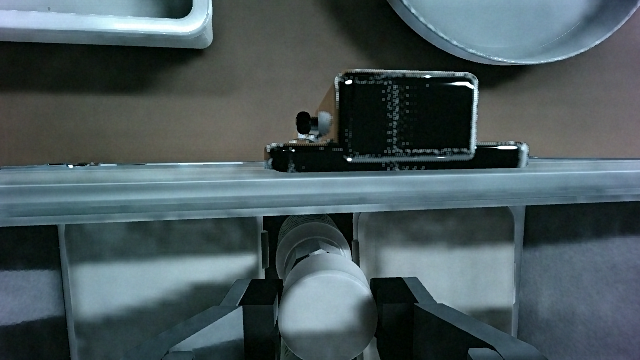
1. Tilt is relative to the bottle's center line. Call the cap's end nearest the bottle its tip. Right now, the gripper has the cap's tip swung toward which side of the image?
Right
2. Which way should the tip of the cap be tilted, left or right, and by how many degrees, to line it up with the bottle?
Left, 6 degrees
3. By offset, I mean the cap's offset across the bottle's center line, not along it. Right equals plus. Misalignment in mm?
1.2 mm
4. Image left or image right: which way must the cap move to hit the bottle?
Image left
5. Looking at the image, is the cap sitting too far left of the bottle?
No
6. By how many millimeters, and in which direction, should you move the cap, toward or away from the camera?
2.3 mm toward the camera
